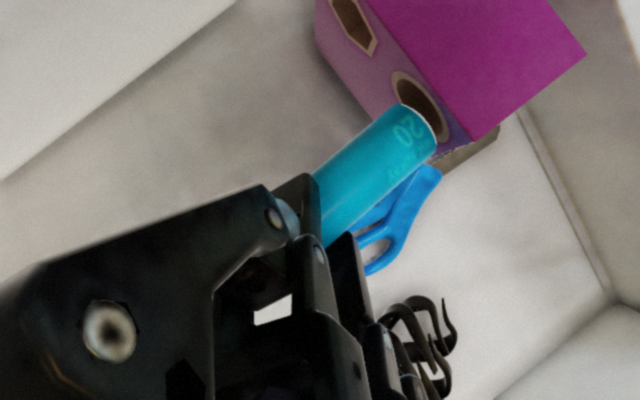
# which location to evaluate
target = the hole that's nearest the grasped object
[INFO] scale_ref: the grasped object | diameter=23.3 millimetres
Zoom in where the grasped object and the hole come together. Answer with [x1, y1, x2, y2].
[270, 30, 460, 220]
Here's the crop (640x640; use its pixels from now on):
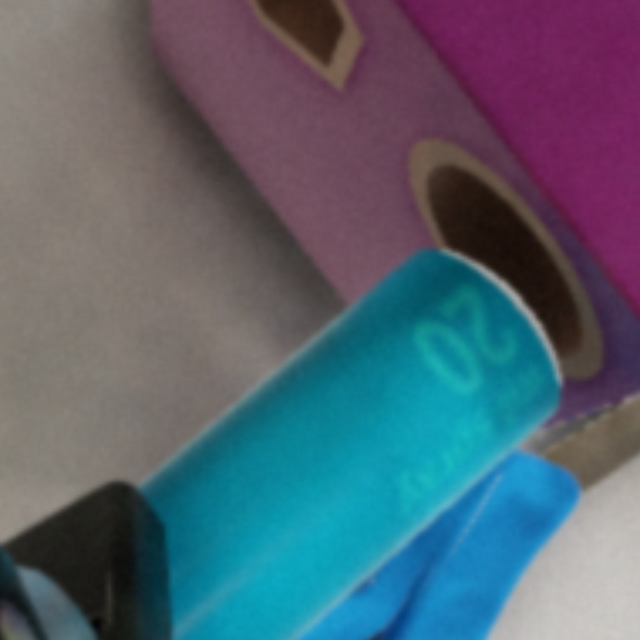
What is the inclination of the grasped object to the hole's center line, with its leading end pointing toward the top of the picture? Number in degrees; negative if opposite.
+3
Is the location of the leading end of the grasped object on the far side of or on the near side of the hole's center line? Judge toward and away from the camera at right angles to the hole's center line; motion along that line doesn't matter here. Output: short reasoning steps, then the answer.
Leading end at (493, 325), hole at (502, 262)
Gap along the axis ≈ 3.8 mm
Pushed straight in, it lands at (520, 304)
Its miss has a component of 10.7 px to the far side
Scale that way ≈ 3.13 px/mm
Offset = 10.7 / 3.13 = 3.4 mm
Answer: far side
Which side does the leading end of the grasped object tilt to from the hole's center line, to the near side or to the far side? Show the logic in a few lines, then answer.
If it were straight, the grasped object would be seen about 73° from end-on
It's seen about 66° from end-on
Its back end leans 73 - 66 = 7° to the near side, so its leading end points to the far side
Answer: far side
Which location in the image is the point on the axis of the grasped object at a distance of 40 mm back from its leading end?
(221, 558)
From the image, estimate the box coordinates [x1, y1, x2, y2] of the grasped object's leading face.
[423, 243, 568, 403]
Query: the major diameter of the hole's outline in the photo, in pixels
234 px
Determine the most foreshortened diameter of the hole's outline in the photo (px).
80 px
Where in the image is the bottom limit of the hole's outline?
(573, 355)
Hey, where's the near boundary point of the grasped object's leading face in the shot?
(530, 298)
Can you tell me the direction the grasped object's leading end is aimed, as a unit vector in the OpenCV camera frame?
[0.75, -0.64, 0.13]
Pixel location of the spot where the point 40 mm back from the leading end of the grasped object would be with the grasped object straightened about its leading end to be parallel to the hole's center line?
(206, 548)
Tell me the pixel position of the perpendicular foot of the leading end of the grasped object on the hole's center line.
(474, 284)
